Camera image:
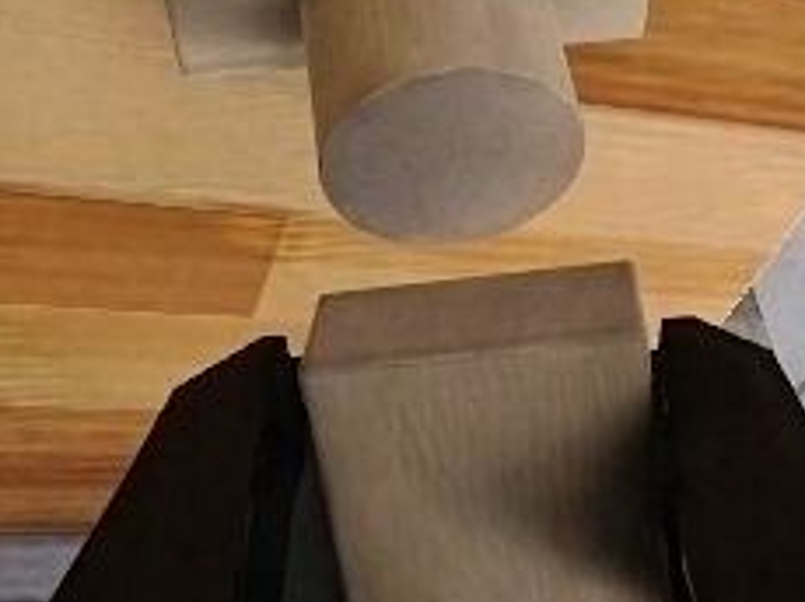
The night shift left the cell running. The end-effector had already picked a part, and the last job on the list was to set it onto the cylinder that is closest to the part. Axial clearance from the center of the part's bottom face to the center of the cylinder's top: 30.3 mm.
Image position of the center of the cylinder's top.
(454, 164)
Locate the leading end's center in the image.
(496, 414)
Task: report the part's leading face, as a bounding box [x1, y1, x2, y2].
[316, 255, 662, 558]
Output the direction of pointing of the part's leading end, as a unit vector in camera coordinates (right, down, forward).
[-0.02, -0.40, 0.91]
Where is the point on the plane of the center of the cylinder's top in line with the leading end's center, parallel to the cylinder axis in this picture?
(452, 179)
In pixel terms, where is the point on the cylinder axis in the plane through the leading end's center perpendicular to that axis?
(499, 400)
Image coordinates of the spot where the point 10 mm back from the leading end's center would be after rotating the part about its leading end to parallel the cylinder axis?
(513, 506)
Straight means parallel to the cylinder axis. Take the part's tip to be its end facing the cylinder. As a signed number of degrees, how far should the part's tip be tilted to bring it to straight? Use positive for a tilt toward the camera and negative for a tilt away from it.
+29°
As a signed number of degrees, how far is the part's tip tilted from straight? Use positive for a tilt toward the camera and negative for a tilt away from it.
-29°
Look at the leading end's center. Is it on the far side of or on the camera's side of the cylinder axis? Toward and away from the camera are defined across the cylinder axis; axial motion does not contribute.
Far side
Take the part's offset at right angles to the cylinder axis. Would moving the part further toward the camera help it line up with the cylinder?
Yes
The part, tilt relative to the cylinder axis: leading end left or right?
Right
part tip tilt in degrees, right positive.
6
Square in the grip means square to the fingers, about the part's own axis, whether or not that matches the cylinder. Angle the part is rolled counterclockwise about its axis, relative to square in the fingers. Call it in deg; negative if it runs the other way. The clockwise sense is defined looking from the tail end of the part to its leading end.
2
